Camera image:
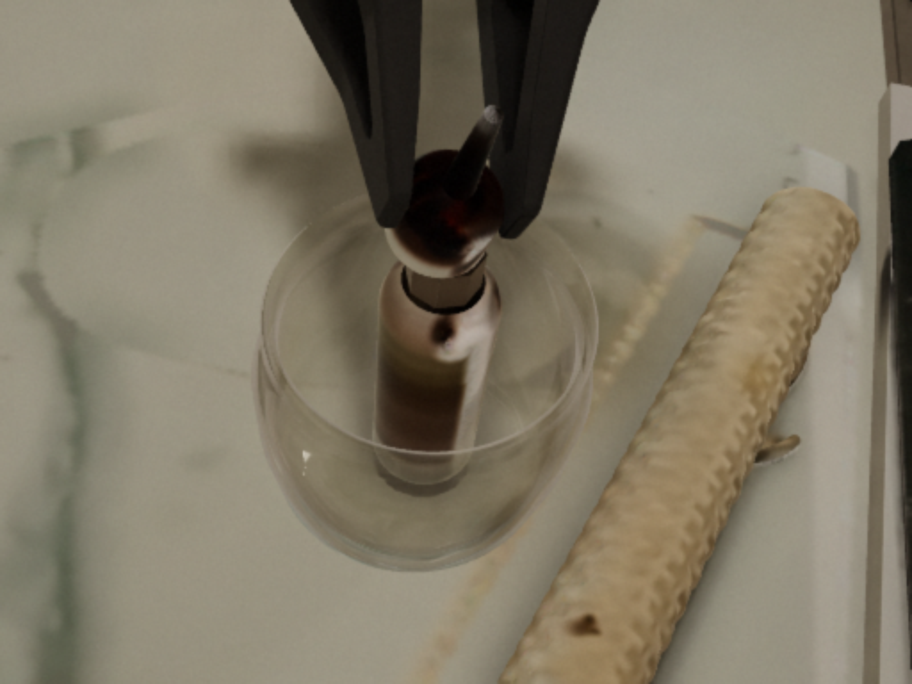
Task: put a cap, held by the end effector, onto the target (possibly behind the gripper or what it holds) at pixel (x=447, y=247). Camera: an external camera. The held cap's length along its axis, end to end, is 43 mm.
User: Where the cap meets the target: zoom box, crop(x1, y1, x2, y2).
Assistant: crop(280, 0, 620, 340)
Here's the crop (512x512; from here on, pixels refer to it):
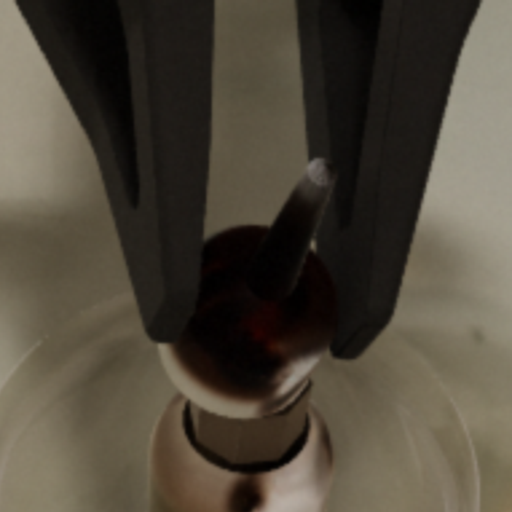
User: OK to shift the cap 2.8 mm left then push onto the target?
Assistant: Not yet. That move goes the wrong way. Swing the cap's back end 9 deg left and 10 deg farther from the camera, pivoting on its bottom. Shift the cap 2.8 mm right. Then guide it straight on.
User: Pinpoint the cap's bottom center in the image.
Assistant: (234, 349)
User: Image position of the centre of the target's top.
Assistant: (252, 371)
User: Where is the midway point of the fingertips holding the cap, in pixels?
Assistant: (267, 337)
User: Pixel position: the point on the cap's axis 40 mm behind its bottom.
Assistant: (317, 183)
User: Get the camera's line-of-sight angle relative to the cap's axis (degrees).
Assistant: 29 deg
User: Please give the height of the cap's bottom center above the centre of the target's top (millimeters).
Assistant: 4.4 mm
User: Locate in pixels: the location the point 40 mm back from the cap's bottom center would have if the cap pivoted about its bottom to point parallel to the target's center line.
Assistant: (264, 120)
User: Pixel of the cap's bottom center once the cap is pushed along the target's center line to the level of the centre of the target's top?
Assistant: (231, 370)
